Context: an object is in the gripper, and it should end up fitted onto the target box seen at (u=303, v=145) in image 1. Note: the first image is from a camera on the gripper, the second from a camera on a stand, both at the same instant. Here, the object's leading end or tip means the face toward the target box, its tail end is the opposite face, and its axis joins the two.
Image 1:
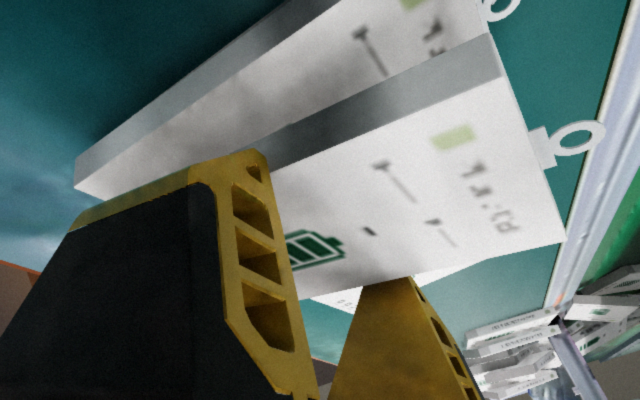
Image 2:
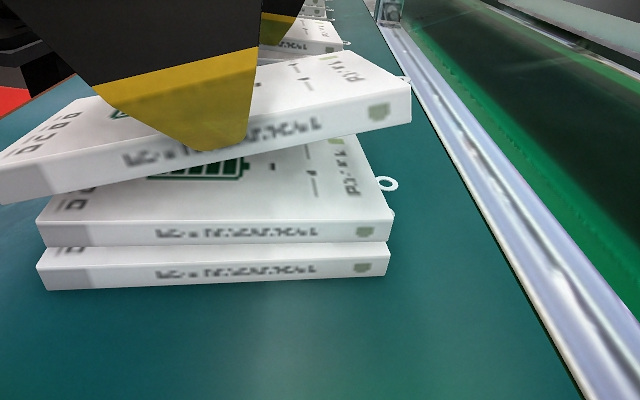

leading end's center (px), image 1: (319, 210)
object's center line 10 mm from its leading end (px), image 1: (318, 237)
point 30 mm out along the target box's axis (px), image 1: (324, 217)
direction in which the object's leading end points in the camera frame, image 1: [0.01, -0.85, 0.53]
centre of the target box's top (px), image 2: (233, 165)
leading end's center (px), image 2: (221, 124)
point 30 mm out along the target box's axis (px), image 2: (230, 103)
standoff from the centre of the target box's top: 23.2 mm
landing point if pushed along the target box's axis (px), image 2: (224, 172)
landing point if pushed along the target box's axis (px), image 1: (303, 157)
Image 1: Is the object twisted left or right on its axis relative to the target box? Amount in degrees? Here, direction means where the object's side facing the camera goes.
left, 4 degrees
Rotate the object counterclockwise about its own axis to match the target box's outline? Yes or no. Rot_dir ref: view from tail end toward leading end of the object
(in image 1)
no
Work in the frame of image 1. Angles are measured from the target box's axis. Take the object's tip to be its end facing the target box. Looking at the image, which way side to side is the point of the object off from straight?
Right
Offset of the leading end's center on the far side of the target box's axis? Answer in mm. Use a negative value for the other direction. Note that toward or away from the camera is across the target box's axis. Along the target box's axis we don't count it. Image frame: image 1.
6.7
